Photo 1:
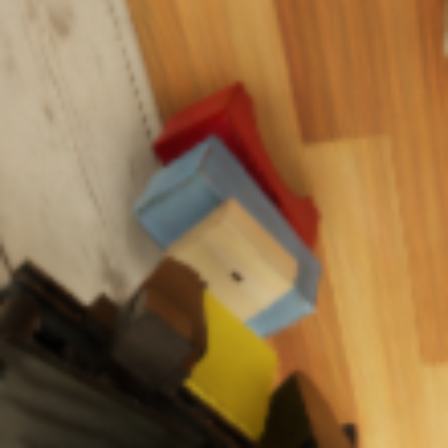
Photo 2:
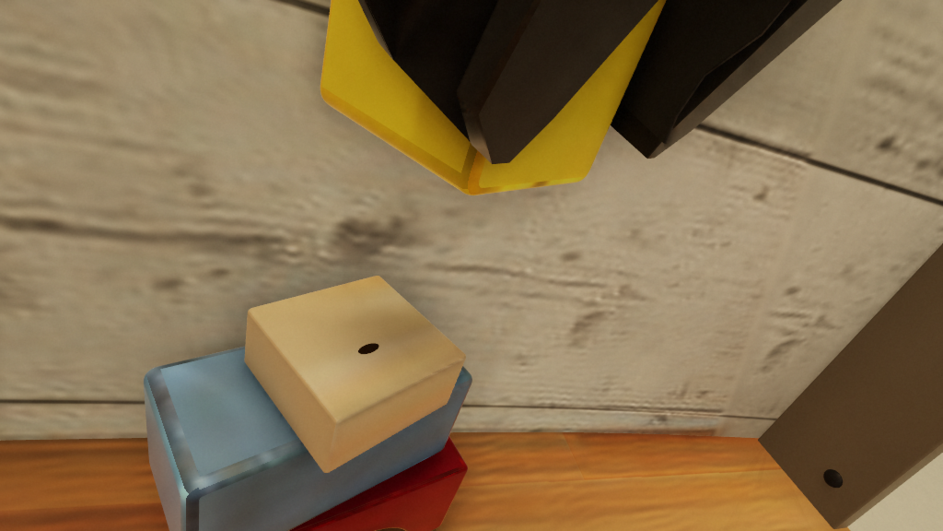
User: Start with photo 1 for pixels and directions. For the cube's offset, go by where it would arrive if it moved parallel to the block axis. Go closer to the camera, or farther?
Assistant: Farther.

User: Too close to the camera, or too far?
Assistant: Too close.
